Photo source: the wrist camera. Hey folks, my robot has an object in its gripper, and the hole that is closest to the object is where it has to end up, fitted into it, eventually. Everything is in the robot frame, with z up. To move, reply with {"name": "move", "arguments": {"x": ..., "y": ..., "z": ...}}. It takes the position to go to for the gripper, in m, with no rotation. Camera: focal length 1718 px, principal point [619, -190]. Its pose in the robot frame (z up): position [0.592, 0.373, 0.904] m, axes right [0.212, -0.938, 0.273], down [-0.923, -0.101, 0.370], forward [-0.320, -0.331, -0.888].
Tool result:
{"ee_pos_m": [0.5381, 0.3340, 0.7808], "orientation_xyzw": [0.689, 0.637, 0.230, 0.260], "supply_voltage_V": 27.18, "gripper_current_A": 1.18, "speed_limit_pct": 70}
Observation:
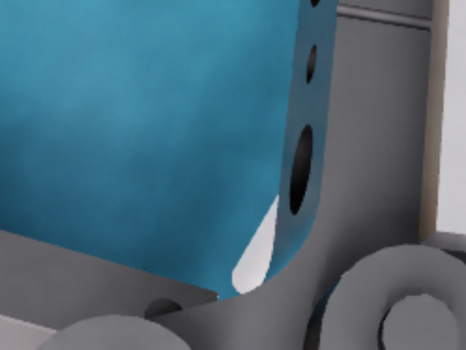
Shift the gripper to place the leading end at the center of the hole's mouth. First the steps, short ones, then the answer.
Now at [0.5381, 0.3340, 0.7808]
Move by [-0.0108, 0.0085, -0.0071]
x: 0.5381 - 0.0108 = 0.5273
y: 0.3340 + 0.0085 = 0.3425
z: 0.7808 - 0.0071 = 0.7737
So: {"name": "move", "arguments": {"x": 0.5273, "y": 0.3425, "z": 0.7737}}
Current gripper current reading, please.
1.18 A
